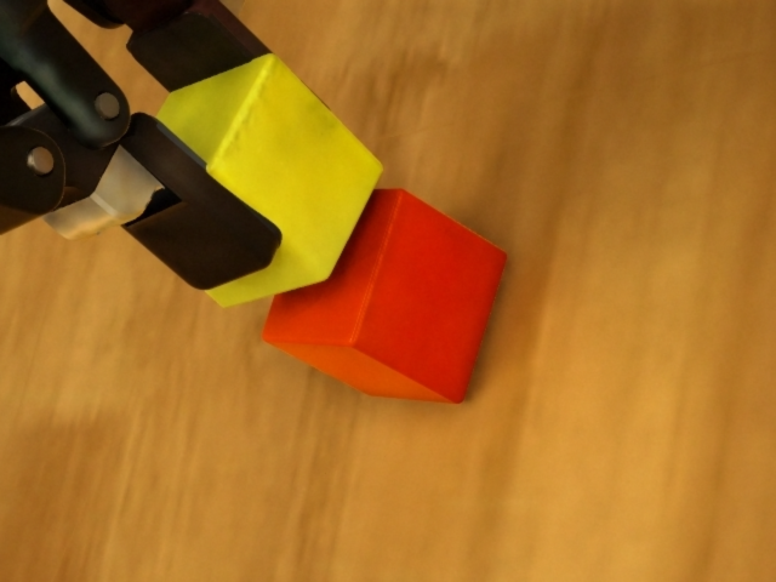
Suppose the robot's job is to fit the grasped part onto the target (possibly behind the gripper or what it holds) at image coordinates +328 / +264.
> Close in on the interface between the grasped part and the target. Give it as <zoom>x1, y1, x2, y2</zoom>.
<zoom>100, 30, 520, 450</zoom>
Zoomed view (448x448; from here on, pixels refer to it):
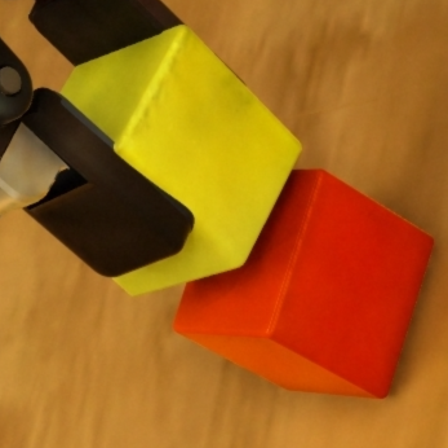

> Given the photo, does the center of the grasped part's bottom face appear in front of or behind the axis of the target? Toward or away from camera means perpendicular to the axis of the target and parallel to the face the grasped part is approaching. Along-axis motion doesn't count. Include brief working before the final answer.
Leading end at (217, 222), target at (244, 250)
Gap along the axis ≈ 6.3 mm
Pushed straight on, it lands at (241, 235)
Its miss has a component of 9.2 px away from the viewer
Scale that way ≈ 3.32 px/mm
Offset = 9.2 / 3.32 = 2.8 mm
Answer: behind

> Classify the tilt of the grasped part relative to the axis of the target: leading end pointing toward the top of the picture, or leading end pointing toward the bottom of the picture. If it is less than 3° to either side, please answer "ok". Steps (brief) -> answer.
Leading end at (217, 222)
30 mm back along its center line: (110, 117)
If it were straight, that would be at (96, 153)
The difference has a component of 38.0 px toward the top of the picture
At about 5.78 px/mm, that's 38.0 / 5.78 = 6.6 mm
Its tail end leans asin(6.6 / 30) = 13° that way, so its leading end points toward the bottom of the picture
Answer: down

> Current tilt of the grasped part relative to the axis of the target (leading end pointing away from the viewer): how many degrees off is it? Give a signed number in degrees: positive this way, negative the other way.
-6

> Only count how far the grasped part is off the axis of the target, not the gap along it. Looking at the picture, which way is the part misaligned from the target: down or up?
Up

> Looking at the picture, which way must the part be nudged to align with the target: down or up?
Down

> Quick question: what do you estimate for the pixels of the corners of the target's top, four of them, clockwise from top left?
(221, 168), (323, 167), (268, 338), (166, 330)

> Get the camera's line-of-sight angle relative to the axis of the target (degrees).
52°
